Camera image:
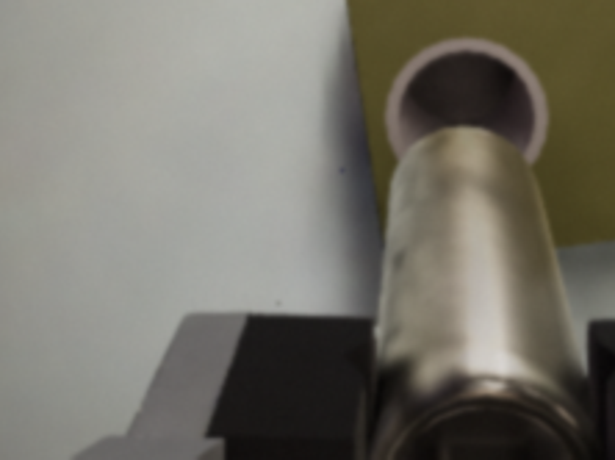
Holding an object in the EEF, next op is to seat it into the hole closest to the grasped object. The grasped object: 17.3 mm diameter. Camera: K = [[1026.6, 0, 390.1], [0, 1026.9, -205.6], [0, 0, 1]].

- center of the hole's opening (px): [466, 117]
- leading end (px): [463, 195]
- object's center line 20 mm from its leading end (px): [470, 283]
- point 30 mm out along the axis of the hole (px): [481, 203]
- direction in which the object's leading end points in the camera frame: [0.04, -0.04, 1.00]
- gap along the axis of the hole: 0.0260 m
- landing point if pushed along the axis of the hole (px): [454, 122]
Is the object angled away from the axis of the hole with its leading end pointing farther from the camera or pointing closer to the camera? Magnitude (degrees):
1° closer
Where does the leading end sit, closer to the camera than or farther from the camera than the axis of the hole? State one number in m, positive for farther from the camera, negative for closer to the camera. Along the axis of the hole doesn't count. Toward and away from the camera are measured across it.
0.0004
